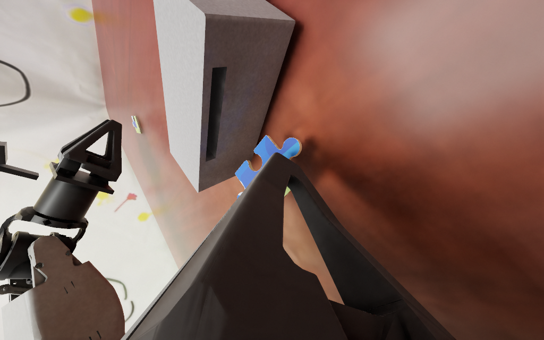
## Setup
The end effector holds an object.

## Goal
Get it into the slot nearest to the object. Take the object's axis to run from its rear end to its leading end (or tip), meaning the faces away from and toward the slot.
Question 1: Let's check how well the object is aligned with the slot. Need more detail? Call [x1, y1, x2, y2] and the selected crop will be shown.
[110, 30, 330, 250]
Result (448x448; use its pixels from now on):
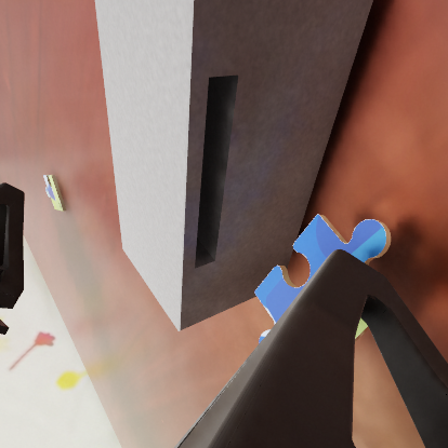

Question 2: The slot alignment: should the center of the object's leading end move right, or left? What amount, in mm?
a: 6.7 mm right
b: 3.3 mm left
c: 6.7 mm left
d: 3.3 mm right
b

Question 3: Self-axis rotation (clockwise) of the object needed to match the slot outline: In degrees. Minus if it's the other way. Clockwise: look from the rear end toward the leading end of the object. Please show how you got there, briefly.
Across its leading end, its midline runs from (257, 291) to (320, 213)
Matched to the slot, that would run from (275, 287) to (301, 215)
So it's rolled about 27° clockwise
Answer: -27

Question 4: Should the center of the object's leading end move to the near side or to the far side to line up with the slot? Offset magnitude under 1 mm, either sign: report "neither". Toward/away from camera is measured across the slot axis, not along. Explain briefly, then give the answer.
Leading end at (287, 254), slot at (212, 189)
Gap along the axis ≈ 14.2 mm
Pushed straight in, it lands at (256, 220)
Its miss has a component of 51.5 px to the far side
Scale that way ≈ 2.44 px/mm
Offset = 51.5 / 2.44 = 21.1 mm
Answer: Near side

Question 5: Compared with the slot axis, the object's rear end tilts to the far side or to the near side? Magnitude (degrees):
0 degrees

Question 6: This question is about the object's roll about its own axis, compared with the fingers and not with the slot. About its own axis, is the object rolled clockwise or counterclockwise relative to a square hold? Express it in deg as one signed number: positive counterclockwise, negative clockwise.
-5

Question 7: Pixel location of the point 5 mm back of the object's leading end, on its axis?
(297, 268)

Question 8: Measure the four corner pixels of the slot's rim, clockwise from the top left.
(208, 77), (238, 74), (215, 261), (194, 268)

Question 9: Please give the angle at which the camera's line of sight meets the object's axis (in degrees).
63 degrees

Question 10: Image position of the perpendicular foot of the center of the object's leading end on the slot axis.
(247, 229)
